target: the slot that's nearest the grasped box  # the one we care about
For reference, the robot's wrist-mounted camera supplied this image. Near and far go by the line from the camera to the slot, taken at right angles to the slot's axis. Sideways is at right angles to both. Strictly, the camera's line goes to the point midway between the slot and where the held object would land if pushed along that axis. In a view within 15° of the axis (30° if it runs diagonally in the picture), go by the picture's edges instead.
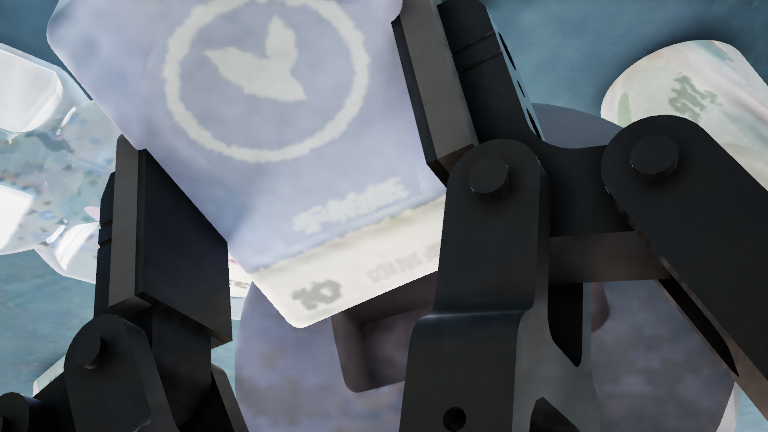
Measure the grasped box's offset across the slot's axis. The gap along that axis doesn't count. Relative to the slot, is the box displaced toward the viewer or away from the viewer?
Away from the viewer

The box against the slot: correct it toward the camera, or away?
toward the camera

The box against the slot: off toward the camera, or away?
away

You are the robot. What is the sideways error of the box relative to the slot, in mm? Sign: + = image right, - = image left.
-3 mm

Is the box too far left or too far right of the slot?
left

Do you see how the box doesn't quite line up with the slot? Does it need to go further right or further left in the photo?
It needs to go further right.

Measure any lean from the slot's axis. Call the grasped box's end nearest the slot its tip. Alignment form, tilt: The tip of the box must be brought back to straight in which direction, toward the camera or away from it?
The tip must be brought back 20° away from the camera.
